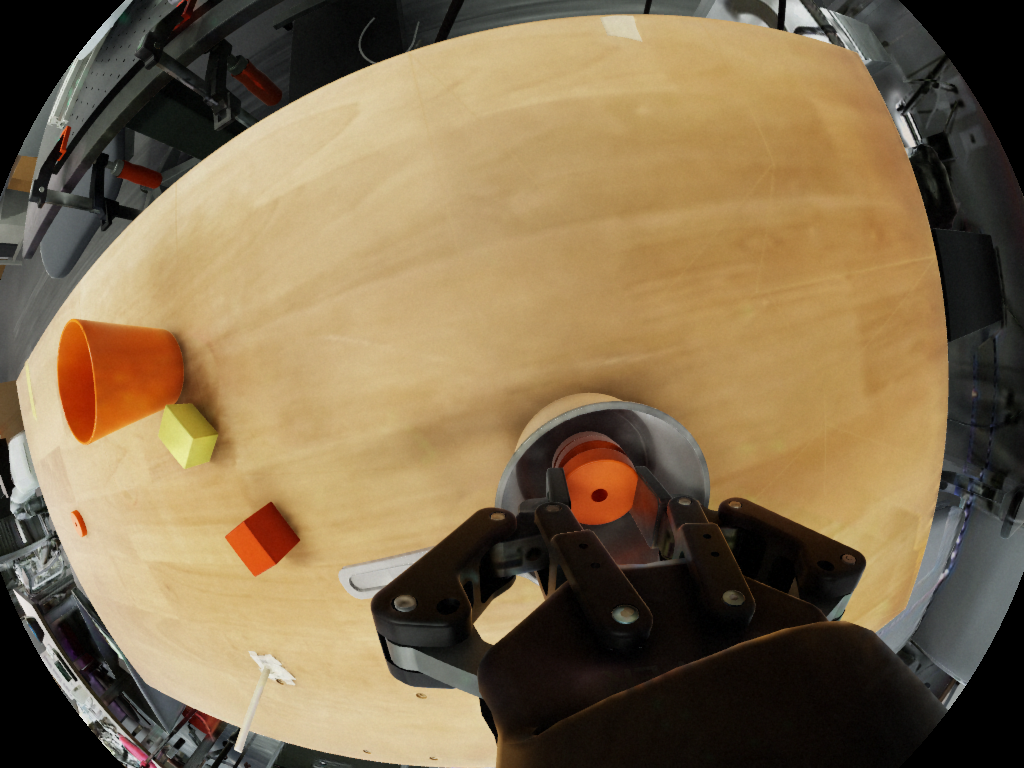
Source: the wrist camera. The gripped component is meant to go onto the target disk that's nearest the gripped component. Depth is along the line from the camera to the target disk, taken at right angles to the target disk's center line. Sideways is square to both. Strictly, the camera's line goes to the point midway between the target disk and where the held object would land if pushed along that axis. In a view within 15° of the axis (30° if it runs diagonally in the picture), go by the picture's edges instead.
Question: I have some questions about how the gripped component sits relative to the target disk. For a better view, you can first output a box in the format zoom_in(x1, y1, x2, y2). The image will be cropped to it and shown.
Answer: zoom_in(530, 410, 680, 560)
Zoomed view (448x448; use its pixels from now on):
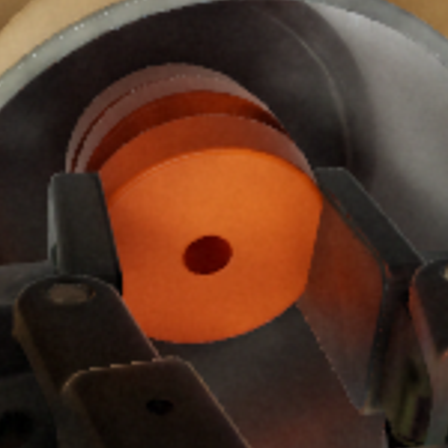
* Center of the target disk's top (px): [194, 203]
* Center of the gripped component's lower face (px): [199, 214]
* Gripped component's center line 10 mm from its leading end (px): [210, 253]
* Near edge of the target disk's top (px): [147, 103]
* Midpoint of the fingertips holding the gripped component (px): [197, 227]
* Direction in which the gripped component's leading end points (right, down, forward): [0.03, -0.36, 0.93]
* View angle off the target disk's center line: 24°
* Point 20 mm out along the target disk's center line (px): [218, 255]
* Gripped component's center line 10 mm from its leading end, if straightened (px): [211, 240]
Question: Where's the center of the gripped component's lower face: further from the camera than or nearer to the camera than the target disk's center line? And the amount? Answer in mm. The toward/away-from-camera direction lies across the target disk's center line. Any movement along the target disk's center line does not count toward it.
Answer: 0.2 mm nearer
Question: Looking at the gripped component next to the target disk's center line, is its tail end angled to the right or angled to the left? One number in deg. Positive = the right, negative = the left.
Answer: -6
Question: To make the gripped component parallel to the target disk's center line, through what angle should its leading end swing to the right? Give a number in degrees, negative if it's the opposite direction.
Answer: -6
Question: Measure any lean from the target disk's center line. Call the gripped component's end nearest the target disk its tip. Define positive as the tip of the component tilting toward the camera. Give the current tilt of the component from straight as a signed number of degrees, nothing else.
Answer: 12
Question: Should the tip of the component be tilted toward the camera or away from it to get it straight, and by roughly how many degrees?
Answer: Away from the camera, 12°
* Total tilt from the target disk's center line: 14°
